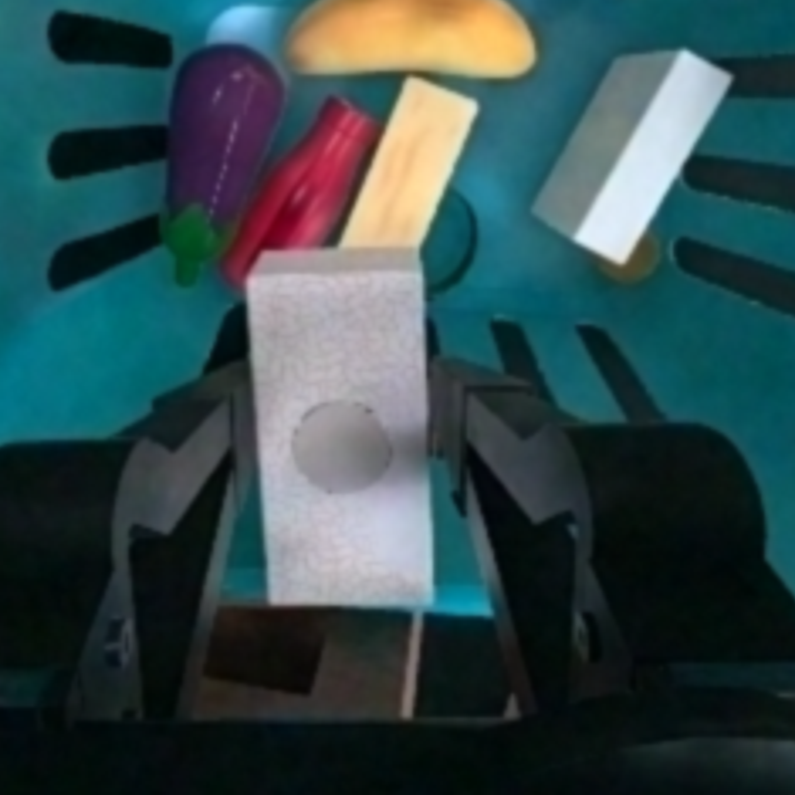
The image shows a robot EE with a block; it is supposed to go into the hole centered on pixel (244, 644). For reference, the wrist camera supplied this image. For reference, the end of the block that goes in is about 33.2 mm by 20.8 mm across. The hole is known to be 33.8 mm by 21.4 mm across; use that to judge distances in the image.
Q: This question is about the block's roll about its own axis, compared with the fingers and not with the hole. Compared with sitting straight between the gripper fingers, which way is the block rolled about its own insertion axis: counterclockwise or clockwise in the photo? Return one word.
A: clockwise

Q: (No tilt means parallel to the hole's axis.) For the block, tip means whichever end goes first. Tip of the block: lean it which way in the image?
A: Left

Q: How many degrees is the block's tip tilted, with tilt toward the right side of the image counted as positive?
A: 4°

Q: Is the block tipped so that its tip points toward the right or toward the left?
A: Its tip points toward the right.

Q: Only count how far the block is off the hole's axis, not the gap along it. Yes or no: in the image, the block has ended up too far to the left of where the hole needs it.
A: No

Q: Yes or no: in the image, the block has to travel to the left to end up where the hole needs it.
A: Yes

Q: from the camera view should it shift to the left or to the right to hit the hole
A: to the left

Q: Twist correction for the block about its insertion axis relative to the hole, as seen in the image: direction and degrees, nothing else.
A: clockwise 7°

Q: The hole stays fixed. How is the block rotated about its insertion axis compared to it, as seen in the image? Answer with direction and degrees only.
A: counterclockwise 7 degrees
